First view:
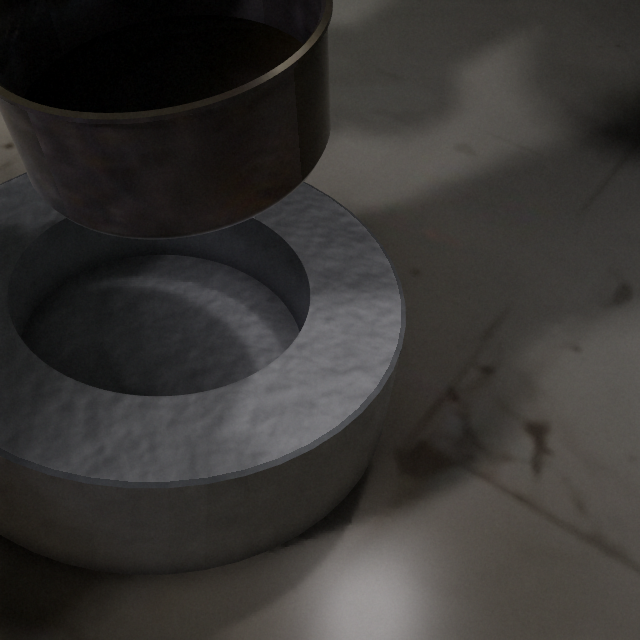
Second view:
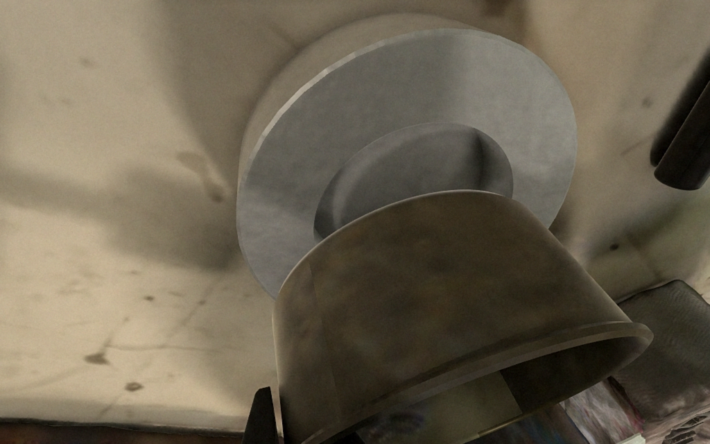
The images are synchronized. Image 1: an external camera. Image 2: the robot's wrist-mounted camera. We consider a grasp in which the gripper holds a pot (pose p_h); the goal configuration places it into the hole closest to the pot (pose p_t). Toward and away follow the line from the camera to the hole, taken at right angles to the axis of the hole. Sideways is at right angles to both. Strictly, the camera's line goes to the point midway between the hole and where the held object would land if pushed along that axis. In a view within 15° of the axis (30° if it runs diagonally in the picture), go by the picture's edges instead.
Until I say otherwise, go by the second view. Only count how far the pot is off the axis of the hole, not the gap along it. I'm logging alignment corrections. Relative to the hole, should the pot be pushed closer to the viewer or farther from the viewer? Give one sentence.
It should be pushed farther from the viewer.
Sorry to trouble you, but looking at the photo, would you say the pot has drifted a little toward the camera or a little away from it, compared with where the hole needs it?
toward
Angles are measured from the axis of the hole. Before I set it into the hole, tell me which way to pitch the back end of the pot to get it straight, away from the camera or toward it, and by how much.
Toward the camera by 11°
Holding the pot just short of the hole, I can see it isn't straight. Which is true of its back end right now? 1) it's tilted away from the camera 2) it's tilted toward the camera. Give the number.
1
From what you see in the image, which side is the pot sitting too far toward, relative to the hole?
The left
